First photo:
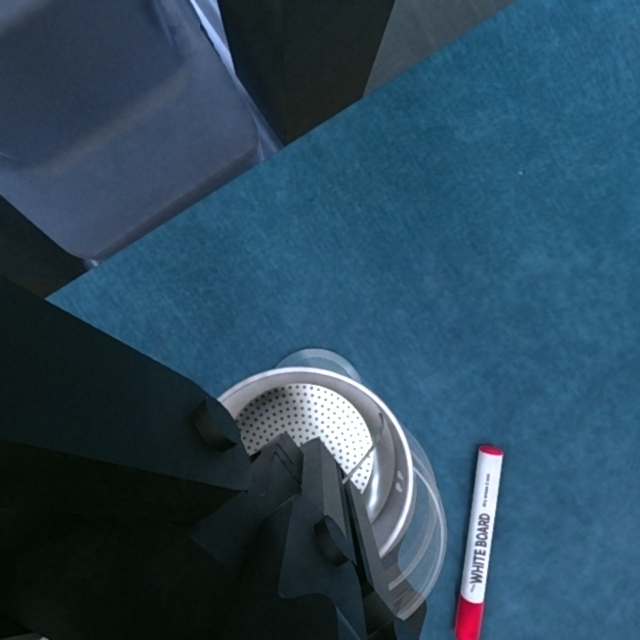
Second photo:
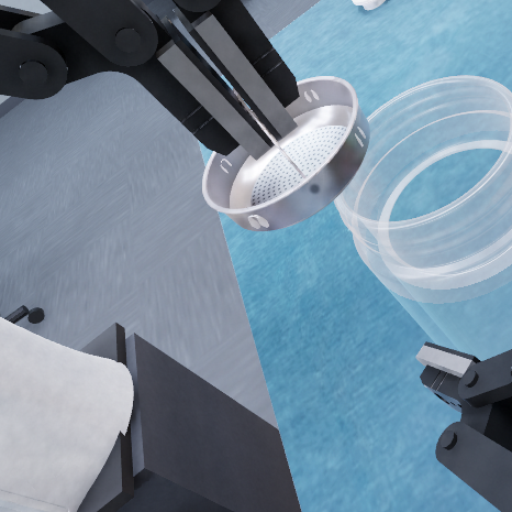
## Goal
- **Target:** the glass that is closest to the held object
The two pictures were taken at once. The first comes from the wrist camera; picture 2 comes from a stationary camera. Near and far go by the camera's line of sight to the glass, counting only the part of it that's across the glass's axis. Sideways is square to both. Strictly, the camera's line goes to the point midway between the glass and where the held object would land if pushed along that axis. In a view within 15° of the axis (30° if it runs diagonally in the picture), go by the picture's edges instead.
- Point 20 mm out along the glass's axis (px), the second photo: x=387, y=96
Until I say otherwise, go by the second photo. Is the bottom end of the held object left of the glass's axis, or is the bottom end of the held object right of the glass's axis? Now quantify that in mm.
Left, 31.7 mm
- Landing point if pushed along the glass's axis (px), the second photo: x=328, y=200
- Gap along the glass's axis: 13.0 mm
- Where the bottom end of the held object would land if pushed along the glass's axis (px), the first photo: x=297, y=440
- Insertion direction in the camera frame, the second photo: [0.49, 0.65, 0.58]
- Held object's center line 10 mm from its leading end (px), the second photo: x=285, y=150
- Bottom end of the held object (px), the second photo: x=304, y=172
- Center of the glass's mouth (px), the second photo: x=418, y=145
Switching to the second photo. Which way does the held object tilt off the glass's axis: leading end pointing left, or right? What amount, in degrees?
0 degrees
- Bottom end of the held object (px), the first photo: x=298, y=457
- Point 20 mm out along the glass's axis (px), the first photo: x=352, y=587
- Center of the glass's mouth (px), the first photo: x=342, y=541
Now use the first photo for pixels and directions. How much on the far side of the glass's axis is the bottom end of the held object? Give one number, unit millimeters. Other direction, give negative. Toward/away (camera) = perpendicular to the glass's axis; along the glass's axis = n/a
-31.0
